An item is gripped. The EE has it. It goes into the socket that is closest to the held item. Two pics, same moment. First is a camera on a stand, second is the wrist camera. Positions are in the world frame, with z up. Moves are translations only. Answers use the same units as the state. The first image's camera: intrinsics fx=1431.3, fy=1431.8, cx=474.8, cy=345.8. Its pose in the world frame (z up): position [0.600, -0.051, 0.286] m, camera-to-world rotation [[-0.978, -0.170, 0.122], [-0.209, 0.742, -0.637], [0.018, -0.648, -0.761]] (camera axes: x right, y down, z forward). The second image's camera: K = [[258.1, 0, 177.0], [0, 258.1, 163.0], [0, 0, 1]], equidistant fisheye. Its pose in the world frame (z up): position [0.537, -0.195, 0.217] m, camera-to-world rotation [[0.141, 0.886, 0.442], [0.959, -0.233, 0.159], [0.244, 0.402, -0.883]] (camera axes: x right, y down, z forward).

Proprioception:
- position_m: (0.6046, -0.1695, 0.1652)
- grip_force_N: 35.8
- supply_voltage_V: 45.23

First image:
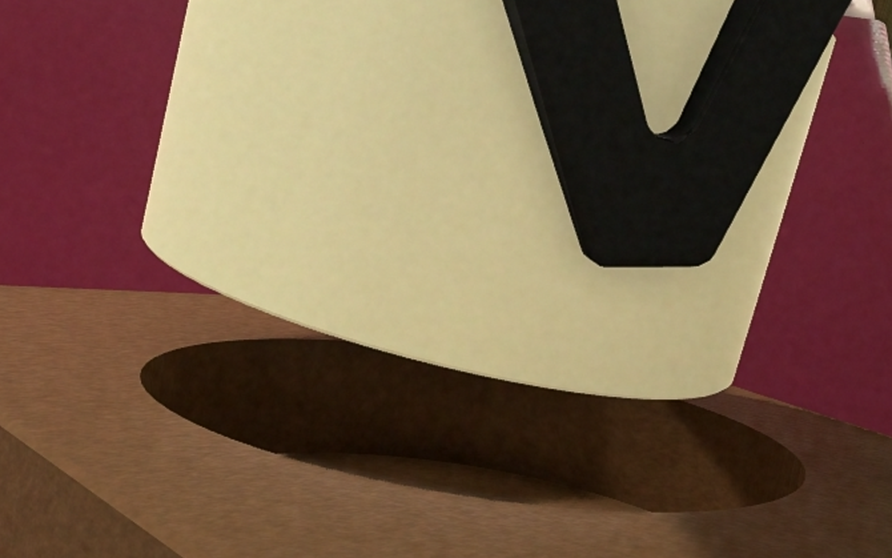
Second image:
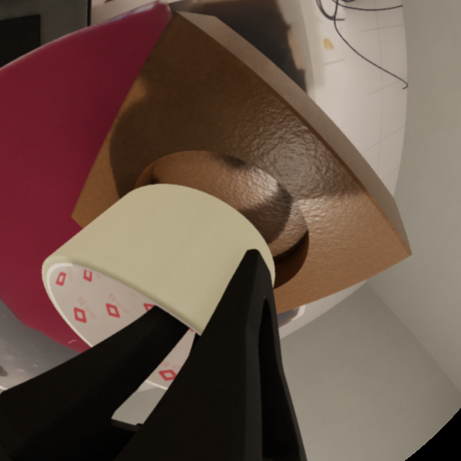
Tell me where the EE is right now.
(0.6046, -0.1695, 0.1652)
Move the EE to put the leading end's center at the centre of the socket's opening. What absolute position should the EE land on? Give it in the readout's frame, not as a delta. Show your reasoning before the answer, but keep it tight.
Now at (0.6046, -0.1695, 0.1652)
Move by (-0.0083, 0.0159, -0.0036)
x: 0.6046 - 0.0083 = 0.5963
y: -0.1695 + 0.0159 = -0.1536
z: 0.1652 - 0.0036 = 0.1616
=> (0.5963, -0.1536, 0.1616)
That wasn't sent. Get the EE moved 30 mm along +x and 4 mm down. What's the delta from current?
(0.0300, 0.0000, -0.0040)
